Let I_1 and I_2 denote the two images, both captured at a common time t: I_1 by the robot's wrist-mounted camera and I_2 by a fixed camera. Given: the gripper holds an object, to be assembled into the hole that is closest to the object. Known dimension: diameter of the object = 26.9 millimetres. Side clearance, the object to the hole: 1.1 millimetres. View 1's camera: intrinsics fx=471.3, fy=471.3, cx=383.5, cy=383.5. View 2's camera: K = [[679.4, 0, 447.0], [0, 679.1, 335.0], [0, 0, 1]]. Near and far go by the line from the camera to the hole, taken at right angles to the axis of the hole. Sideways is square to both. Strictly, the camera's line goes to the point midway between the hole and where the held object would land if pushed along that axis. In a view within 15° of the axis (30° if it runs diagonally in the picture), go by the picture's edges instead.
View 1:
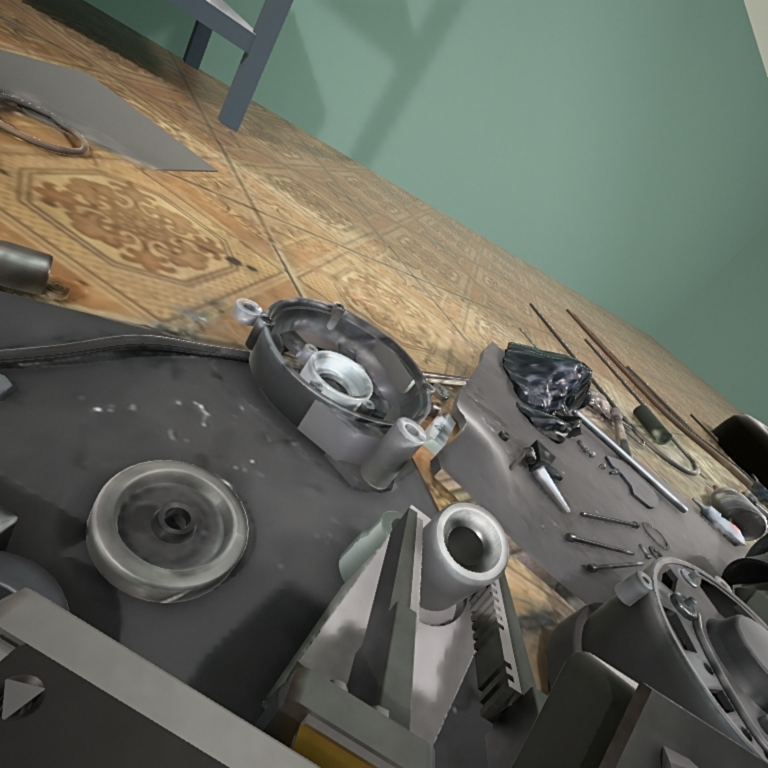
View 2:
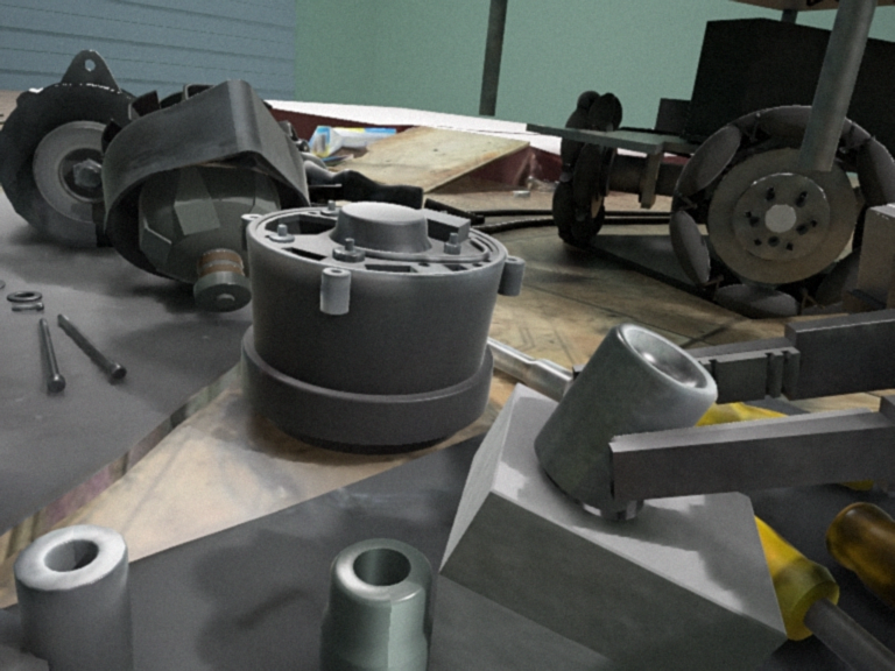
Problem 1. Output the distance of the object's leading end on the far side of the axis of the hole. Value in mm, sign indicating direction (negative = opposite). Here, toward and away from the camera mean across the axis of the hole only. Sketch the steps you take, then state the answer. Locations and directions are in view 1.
View 1: leading end at [431, 572], hole at [431, 584]
View 2: leading end at [582, 468], hole at [590, 472]
Let g be the gap along the axis, d the offset away from view 1's camera, and s the offset to the right in view 1
s ≈ -2.8 mm
In view 1 it looks 2.8 mm out along the axis: 0.5 g + 0.87 d + 0.01 s = 2.8
In view 2 it looks -0.5 mm out along the axis: 0.84 g - 0.08 d + 0.53 s = -0.5
Solving: g = 1.4 mm, d = 2.4 mm
Answer: 2.4
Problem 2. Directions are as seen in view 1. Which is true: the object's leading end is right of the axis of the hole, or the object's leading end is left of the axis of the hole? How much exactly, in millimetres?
2.8 mm left
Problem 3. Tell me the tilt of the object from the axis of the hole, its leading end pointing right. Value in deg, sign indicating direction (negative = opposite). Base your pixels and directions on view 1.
-5
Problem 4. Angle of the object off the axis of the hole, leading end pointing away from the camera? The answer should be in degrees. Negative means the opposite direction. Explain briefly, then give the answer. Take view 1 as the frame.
Leading end at [431, 572]
30 mm back along its center line: [466, 544]
If it were straight, that would be at [462, 537]
The difference has a component of 2.7 px towards the camera
At about 2.49 px/mm, that's 2.7 / 2.49 = 1.1 mm
Its rear end leans asin(1.1 / 30) = 2° that way, so its leading end points away from the camera
Answer: 2
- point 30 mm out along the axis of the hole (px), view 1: [463, 550]
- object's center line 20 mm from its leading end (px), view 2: [629, 407]
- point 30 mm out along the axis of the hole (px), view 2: [656, 380]
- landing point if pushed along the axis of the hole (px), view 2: [579, 472]
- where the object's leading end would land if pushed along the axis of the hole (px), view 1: [429, 573]
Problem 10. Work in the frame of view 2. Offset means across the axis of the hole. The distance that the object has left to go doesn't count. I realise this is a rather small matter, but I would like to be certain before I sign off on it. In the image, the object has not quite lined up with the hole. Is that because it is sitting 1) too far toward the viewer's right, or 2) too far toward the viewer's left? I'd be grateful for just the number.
2
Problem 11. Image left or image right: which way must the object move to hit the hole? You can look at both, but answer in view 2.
Image right
